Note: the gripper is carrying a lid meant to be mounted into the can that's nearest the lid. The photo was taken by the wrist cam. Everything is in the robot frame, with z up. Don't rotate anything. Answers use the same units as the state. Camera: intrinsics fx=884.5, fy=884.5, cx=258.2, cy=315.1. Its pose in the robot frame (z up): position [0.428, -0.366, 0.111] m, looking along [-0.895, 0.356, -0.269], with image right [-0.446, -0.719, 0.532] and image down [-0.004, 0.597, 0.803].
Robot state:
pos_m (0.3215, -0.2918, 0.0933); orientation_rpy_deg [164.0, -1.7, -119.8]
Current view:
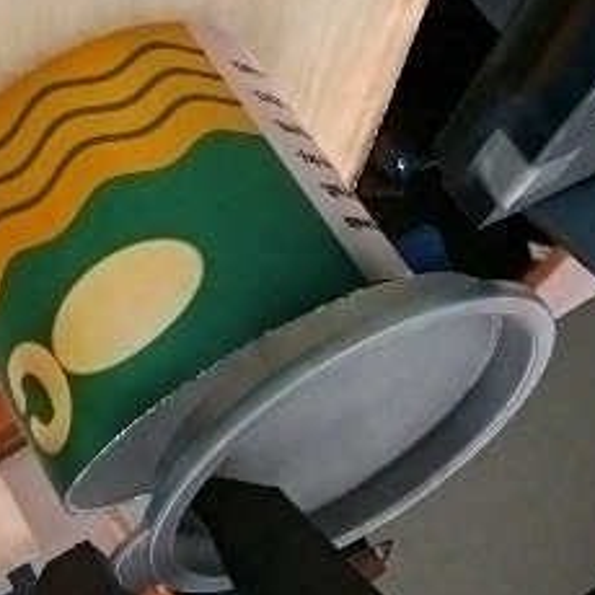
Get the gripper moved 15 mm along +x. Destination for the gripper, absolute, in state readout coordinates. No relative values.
(0.3365, -0.2918, 0.0933)
